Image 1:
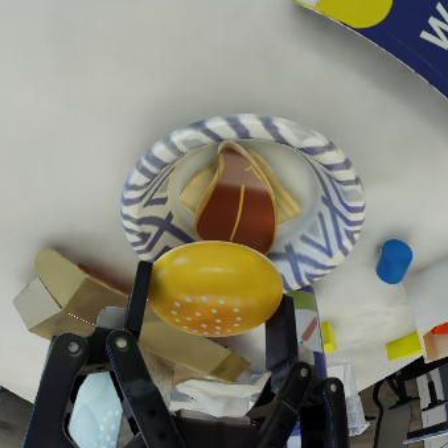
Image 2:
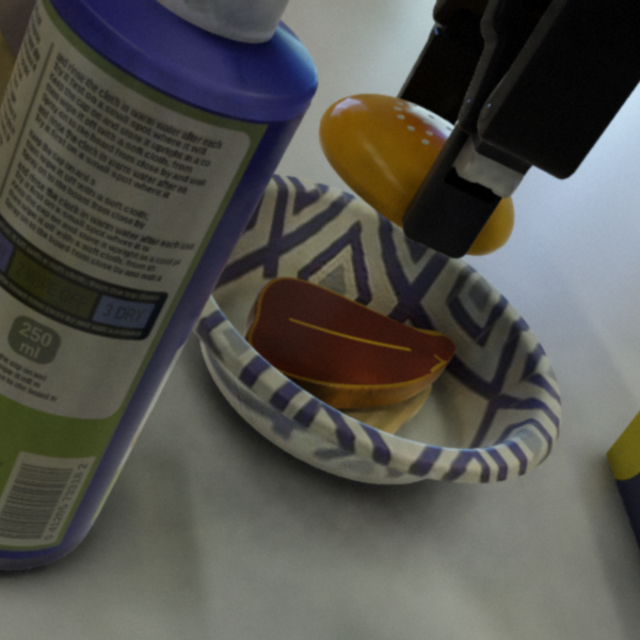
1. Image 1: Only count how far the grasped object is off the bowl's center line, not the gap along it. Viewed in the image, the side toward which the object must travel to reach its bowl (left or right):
Right
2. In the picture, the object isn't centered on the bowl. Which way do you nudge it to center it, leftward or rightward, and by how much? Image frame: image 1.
Rightward, 17.2 mm
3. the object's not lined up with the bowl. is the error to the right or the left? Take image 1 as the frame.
to the left
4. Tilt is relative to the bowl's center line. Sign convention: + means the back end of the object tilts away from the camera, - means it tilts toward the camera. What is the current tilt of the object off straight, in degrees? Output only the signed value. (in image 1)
-2
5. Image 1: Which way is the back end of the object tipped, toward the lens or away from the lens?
Toward the lens
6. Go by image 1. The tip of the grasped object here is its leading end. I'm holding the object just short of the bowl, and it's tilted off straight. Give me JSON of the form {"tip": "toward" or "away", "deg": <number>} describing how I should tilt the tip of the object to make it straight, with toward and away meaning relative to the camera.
{"tip": "toward", "deg": 2}
